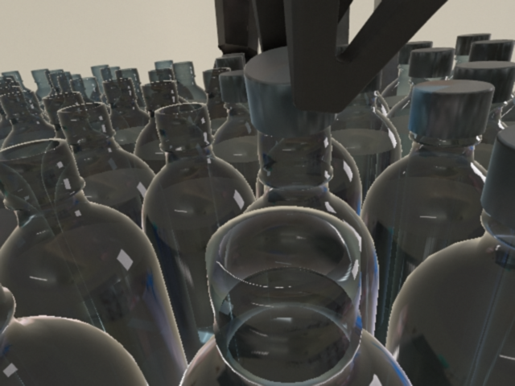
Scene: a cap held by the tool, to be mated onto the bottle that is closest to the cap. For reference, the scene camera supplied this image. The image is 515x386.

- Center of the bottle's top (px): [293, 127]
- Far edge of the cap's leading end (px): [292, 94]
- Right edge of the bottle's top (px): [330, 124]
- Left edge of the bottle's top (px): [256, 129]
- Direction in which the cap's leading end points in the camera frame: [0.13, 0.73, 0.67]
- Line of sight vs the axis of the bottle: 73.9°
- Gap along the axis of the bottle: 4.6 mm
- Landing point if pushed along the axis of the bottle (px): [293, 127]

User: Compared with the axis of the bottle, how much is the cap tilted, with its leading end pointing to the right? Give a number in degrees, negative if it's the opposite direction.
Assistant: 0.9

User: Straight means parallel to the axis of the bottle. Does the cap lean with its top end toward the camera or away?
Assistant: toward

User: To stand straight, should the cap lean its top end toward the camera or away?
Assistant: away

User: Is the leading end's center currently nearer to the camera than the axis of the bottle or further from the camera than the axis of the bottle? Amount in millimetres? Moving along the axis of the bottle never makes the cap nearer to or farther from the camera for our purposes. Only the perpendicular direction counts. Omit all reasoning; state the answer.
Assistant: 0.5 mm nearer
